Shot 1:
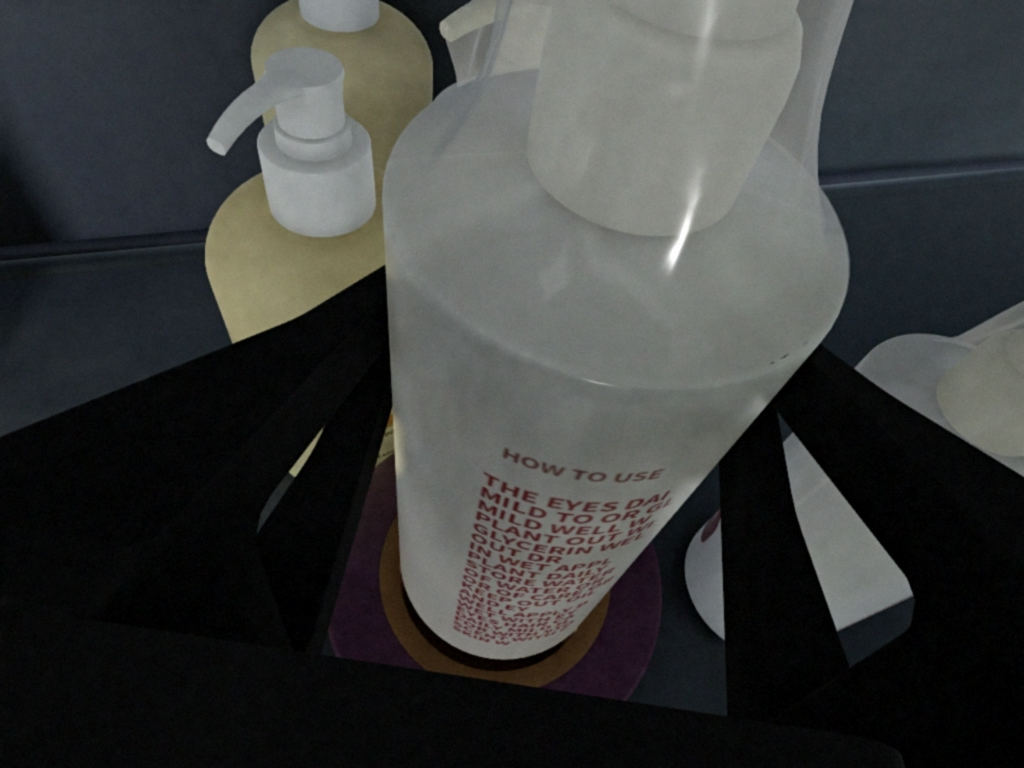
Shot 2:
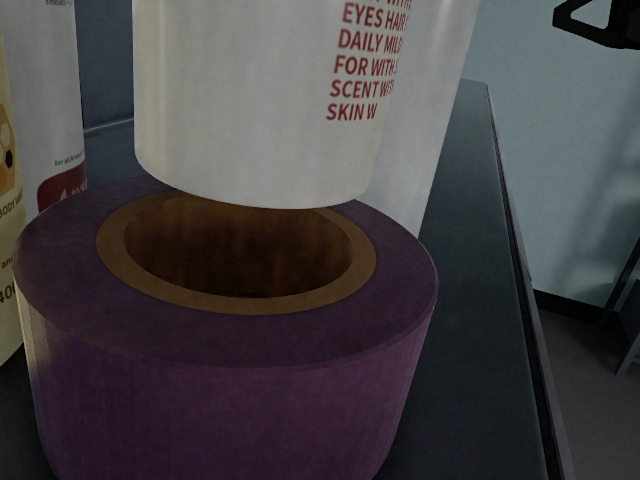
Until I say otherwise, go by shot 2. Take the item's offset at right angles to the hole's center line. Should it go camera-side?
No.

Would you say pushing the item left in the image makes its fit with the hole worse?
No
